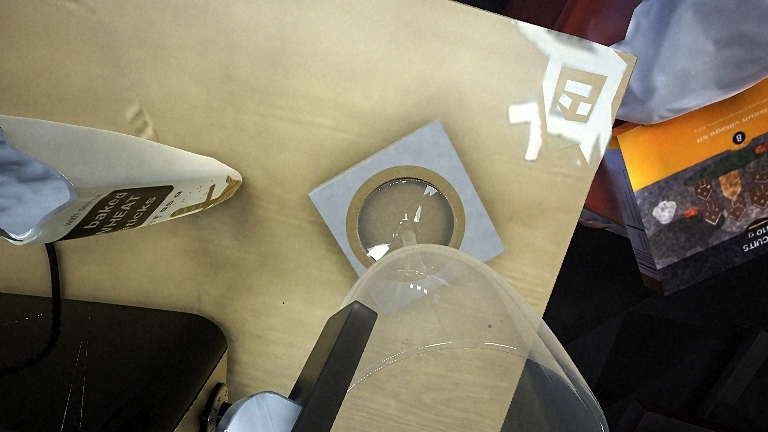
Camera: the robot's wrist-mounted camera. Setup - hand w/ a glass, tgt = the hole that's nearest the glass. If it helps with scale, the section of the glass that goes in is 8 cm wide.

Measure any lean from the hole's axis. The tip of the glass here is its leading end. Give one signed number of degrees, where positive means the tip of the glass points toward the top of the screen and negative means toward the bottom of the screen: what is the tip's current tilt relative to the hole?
3
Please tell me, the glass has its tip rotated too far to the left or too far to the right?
Too far to the right.
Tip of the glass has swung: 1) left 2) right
2
